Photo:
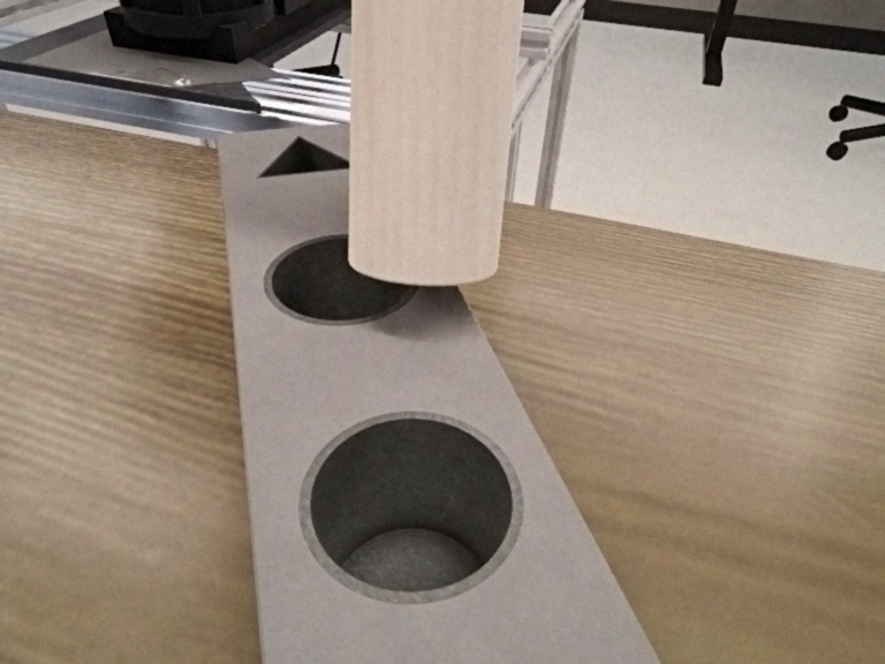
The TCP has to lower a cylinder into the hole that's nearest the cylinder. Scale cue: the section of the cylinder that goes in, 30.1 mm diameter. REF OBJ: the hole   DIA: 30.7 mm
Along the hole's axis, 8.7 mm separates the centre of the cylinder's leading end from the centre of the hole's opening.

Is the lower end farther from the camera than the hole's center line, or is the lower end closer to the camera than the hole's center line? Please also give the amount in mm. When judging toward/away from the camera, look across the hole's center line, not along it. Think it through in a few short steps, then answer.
Lower end at [423, 265], hole at [342, 275]
Gap along the axis ≈ 8.7 mm
Pushed straight in, it lands at [422, 300]
Its miss has a component of 26.3 px closer to the camera
Scale that way ≈ 2.78 px/mm
Offset = 26.3 / 2.78 = 9.5 mm
Answer: 9.5 mm closer

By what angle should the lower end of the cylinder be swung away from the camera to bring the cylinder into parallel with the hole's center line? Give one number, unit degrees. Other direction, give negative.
19

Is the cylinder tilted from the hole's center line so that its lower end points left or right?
left

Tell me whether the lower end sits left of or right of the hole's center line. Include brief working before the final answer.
Lower end at [423, 265], hole at [342, 275]
Gap along the axis ≈ 8.7 mm
Pushed straight in, it lands at [422, 300]
Its miss has a component of 78.6 px right
Scale that way ≈ 4.68 px/mm
Offset = 78.6 / 4.68 = 16.8 mm
Answer: right

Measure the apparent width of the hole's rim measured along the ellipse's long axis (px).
141

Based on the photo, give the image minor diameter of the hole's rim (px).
81

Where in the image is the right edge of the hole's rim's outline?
[413, 274]

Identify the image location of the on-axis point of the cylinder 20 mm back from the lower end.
[428, 163]

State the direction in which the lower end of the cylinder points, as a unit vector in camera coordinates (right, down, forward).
[-0.06, 0.93, 0.35]

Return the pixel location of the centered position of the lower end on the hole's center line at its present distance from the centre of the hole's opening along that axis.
[340, 242]

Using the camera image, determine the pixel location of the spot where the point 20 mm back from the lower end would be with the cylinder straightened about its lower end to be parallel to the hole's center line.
[424, 174]
